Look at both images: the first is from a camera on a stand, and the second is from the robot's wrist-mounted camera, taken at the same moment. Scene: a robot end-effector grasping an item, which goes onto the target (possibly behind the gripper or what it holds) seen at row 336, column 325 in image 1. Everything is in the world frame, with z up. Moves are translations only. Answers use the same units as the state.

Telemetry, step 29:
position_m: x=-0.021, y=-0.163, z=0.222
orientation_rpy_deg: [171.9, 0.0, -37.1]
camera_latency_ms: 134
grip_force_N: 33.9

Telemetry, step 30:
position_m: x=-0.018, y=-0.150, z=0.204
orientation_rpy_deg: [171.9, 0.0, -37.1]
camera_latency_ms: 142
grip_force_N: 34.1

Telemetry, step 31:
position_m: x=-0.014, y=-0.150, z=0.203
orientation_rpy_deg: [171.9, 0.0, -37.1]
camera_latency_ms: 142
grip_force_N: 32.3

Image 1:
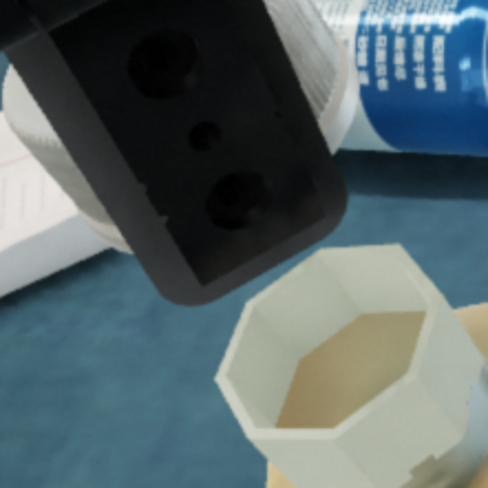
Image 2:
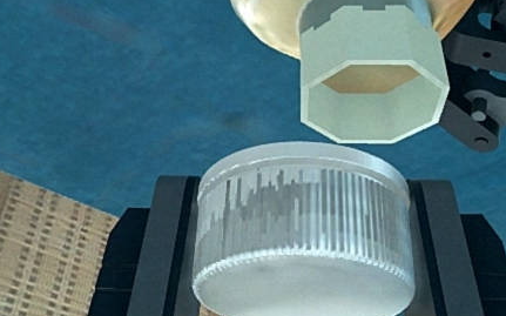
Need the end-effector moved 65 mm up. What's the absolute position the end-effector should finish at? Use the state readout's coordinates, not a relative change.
x=-0.014, y=-0.150, z=0.268
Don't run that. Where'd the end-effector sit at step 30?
x=-0.018, y=-0.150, z=0.204
